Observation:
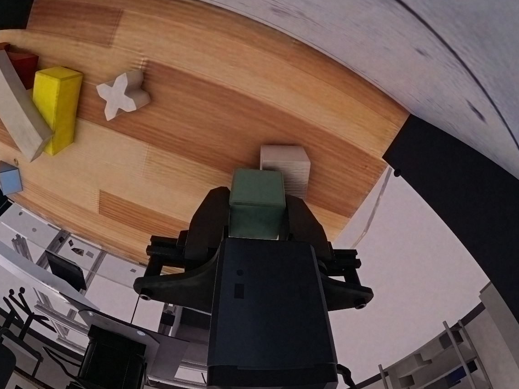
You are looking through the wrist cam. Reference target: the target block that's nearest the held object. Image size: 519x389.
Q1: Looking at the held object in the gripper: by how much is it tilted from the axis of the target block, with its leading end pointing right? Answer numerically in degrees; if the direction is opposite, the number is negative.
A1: 3

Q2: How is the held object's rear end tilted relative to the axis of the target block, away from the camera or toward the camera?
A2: away

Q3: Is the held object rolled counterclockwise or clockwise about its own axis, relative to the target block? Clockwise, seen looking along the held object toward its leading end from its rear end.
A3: clockwise

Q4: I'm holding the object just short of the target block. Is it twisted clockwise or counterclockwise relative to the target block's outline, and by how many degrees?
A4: Clockwise, 4 degrees.
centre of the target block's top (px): [285, 182]
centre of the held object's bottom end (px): [256, 187]
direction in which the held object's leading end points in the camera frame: [-0.02, -0.67, 0.75]
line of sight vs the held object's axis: 42°
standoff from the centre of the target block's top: 3 mm
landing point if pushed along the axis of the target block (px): [256, 185]
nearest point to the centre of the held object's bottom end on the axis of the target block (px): [285, 185]
